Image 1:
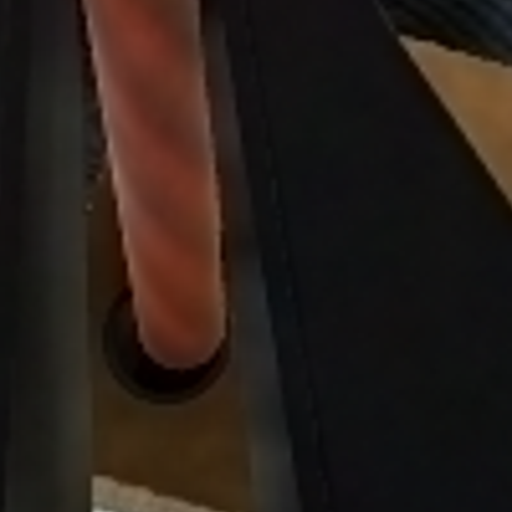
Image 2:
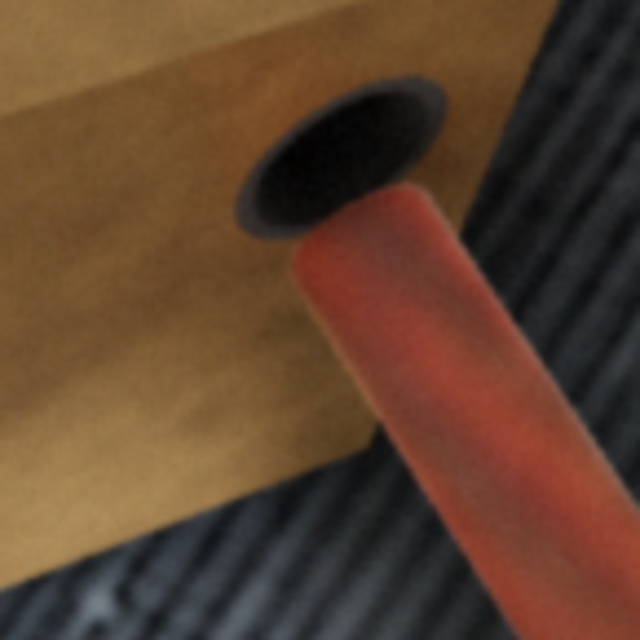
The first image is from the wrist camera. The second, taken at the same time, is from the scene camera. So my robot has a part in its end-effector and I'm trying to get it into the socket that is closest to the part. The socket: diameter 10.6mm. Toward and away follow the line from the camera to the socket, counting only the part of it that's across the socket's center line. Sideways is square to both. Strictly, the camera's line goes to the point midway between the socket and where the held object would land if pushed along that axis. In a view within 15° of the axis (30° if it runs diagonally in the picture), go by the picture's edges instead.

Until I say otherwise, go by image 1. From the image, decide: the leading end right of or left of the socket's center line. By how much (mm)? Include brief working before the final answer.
Leading end at (181, 327), socket at (167, 337)
Gap along the axis ≈ 3.6 mm
Pushed straight in, it lands at (182, 333)
Its miss has a component of 15.2 px right
Scale that way ≈ 10.22 px/mm
Offset = 15.2 / 10.22 = 1.5 mm
Answer: Right, 1.5 mm

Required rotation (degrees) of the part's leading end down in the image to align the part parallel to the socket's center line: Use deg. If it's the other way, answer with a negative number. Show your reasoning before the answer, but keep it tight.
Leading end at (181, 327)
50 mm back along its center line: (162, 149)
If it were straight, that would be at (164, 228)
The difference has a component of 80.2 px up in the image
At about 12.92 px/mm, that's 80.2 / 12.92 = 6.2 mm
Its tail end leans asin(6.2 / 50) = 7° that way, so its leading end points down in the image
Answer: -7

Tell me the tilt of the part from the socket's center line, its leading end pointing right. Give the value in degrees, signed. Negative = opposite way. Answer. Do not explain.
0

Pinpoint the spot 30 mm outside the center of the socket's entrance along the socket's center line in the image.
(156, 285)

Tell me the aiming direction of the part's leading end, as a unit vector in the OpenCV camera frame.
[-0.01, 0.53, 0.85]

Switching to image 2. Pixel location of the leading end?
(354, 229)

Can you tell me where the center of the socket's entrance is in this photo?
(342, 160)

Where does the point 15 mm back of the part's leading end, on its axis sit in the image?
(514, 475)

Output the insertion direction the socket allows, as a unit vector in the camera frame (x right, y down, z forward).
[-0.42, -0.72, 0.56]

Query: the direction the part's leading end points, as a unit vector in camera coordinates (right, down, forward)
[-0.44, -0.78, 0.45]

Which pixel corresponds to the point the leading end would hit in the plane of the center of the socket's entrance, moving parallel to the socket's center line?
(317, 176)

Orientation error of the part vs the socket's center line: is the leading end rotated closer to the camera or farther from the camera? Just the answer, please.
Closer

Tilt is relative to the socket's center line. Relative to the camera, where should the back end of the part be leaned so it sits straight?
Toward the camera
